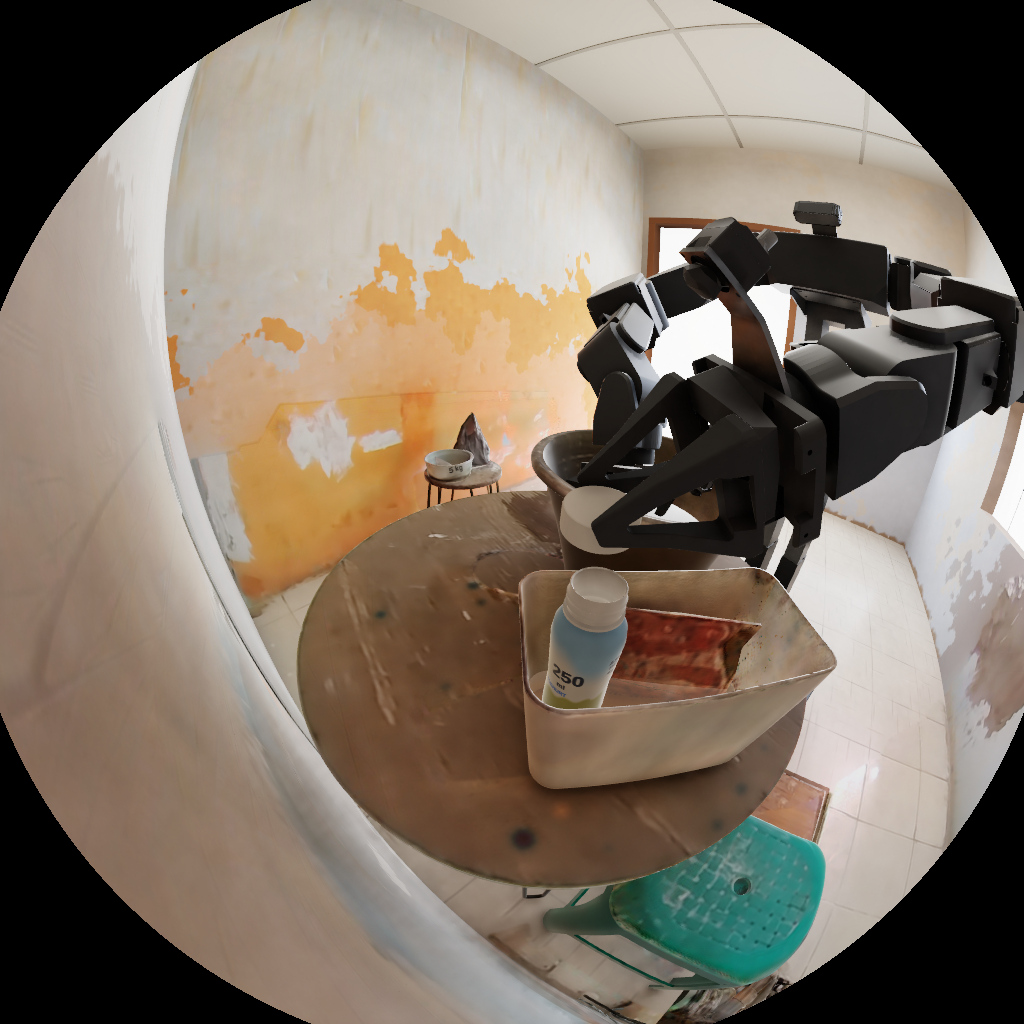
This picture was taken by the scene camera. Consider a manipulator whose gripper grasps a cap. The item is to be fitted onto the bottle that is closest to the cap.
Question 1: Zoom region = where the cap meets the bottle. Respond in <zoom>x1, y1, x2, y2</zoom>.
<zoom>510, 470, 670, 630</zoom>
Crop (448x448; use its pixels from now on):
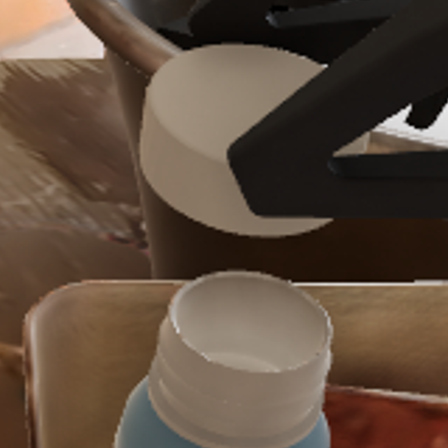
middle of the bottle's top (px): x=251, y=318
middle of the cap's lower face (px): x=247, y=163
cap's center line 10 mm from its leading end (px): x=256, y=119
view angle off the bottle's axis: 52°
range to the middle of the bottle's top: 22.1 cm
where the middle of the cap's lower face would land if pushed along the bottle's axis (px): x=220, y=319
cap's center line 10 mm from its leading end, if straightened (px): x=255, y=115
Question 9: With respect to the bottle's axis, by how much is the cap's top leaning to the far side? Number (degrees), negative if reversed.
-7
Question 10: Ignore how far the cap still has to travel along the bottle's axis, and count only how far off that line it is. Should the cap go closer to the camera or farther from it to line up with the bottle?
Farther
